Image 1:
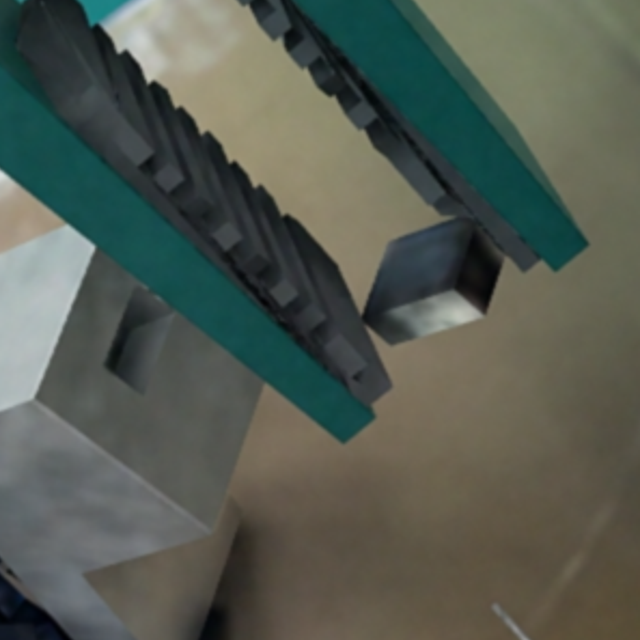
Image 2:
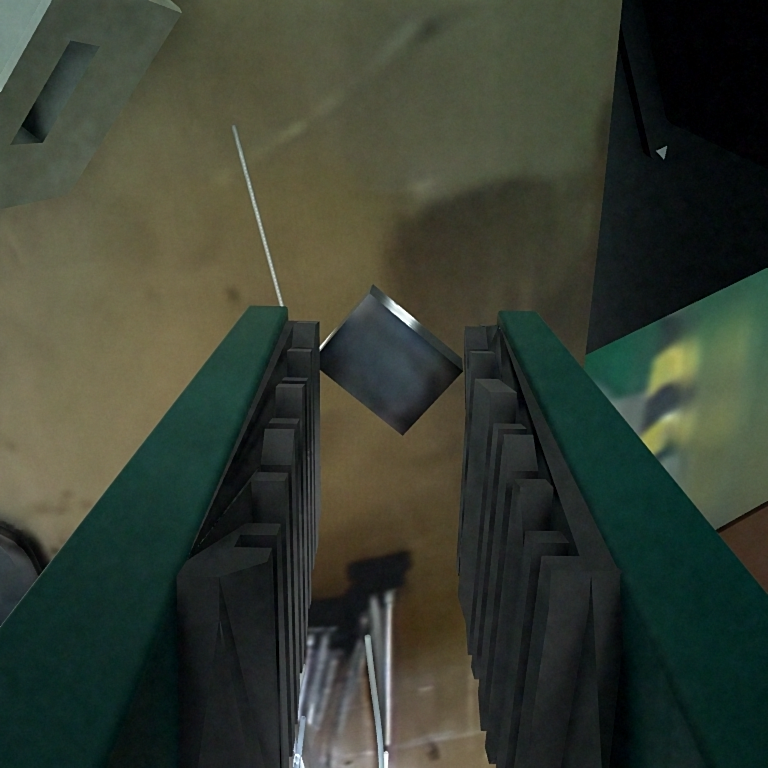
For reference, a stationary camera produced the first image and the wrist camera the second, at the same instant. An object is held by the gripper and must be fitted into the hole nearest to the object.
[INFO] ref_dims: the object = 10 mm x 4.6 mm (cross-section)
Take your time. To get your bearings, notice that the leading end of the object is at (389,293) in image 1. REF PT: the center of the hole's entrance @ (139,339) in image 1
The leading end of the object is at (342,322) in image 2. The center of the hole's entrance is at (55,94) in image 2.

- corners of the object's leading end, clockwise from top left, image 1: (388,241), (418,267), (391,346), (360,319)
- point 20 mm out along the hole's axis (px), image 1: (261,292)
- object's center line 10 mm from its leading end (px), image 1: (461,269)
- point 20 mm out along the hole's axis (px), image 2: (225,230)
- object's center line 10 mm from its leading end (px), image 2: (412,380)
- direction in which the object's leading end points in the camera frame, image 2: [-0.77, -0.62, -0.17]
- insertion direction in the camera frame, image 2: [-0.78, -0.61, -0.15]
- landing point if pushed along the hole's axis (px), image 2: (72,107)
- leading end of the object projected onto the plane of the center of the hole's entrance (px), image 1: (167,374)

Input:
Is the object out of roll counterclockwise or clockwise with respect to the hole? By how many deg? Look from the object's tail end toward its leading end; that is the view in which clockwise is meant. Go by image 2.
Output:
1° clockwise

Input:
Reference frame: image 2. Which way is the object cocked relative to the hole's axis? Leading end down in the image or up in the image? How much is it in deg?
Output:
1° up

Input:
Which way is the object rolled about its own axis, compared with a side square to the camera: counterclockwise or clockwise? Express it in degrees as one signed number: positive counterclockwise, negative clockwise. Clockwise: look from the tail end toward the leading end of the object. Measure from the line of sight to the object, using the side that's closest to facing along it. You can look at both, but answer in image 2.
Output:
16

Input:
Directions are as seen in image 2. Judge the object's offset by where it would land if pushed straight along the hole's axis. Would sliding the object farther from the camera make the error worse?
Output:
Yes

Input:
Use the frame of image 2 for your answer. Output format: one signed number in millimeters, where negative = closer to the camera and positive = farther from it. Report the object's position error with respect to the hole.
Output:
5.1

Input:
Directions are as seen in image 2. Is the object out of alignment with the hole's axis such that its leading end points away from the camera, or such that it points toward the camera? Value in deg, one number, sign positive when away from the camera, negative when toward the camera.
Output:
-1

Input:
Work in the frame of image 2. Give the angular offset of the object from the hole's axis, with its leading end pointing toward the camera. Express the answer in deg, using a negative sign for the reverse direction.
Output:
1
